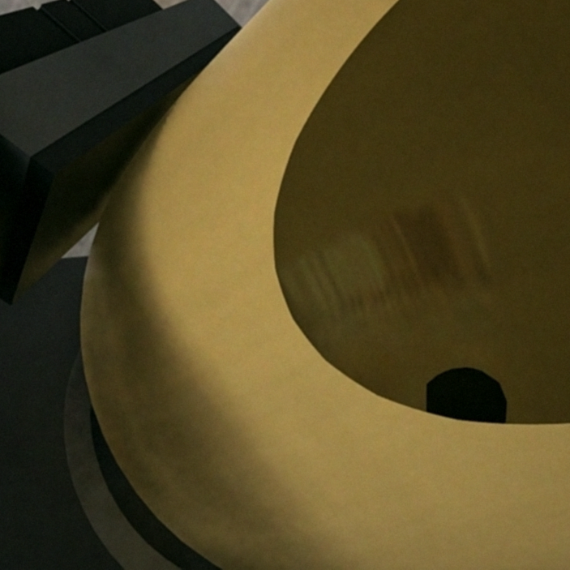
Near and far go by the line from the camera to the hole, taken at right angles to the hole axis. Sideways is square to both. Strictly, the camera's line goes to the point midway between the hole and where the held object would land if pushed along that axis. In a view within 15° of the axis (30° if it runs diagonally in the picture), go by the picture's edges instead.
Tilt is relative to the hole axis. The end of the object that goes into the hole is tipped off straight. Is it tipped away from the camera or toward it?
away
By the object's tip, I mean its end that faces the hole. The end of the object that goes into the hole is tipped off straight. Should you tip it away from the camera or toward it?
toward
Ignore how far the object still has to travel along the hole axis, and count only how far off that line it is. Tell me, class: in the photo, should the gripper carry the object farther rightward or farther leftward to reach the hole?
It should carry it farther rightward.
